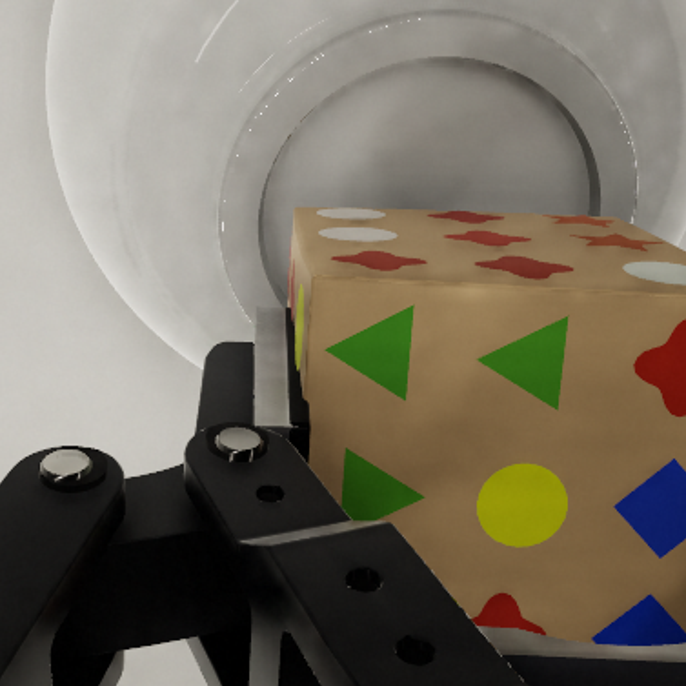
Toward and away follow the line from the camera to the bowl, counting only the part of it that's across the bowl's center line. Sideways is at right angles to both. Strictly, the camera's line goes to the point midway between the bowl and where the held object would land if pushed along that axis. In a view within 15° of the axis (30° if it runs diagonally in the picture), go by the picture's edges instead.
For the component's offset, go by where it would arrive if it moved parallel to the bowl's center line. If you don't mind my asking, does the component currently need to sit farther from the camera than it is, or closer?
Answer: closer
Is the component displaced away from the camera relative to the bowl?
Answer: Yes
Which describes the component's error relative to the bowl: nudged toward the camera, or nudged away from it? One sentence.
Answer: It's nudged away from the camera.
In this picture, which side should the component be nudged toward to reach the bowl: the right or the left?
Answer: It should be nudged toward the right.
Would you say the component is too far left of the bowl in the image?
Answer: Yes
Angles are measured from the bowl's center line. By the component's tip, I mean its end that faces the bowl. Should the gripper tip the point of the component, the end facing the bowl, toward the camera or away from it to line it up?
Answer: Toward the camera
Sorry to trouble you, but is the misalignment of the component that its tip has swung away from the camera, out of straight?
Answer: Yes
